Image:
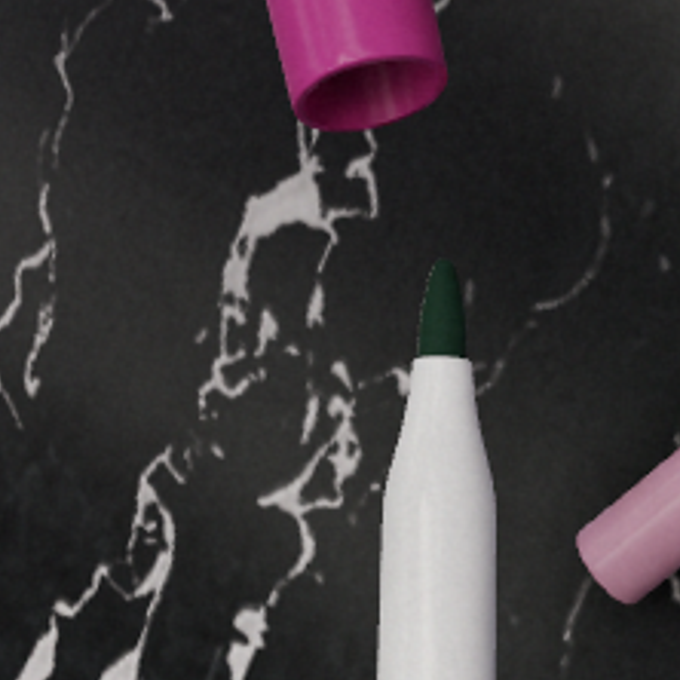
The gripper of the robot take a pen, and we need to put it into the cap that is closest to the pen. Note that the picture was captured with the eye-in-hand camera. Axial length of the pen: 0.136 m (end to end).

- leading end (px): (444, 258)
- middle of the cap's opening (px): (371, 95)
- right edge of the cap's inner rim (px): (437, 78)
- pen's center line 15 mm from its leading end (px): (440, 481)
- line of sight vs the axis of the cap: 66°
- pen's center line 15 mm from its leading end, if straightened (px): (493, 471)
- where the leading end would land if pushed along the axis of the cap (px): (408, 103)
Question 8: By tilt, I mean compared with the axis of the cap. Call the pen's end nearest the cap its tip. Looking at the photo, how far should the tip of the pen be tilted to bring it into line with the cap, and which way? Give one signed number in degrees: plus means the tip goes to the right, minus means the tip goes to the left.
-15°
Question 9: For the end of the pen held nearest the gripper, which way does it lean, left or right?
left
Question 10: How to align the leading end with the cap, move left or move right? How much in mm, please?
2.4 mm left
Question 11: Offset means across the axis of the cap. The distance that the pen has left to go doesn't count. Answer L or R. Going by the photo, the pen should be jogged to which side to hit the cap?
L
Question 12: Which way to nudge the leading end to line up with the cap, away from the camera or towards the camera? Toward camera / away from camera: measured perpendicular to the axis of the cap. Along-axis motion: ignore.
towards
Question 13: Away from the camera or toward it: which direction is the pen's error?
Away from the camera.
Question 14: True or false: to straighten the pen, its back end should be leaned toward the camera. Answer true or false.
true
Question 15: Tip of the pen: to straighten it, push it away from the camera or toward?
Away
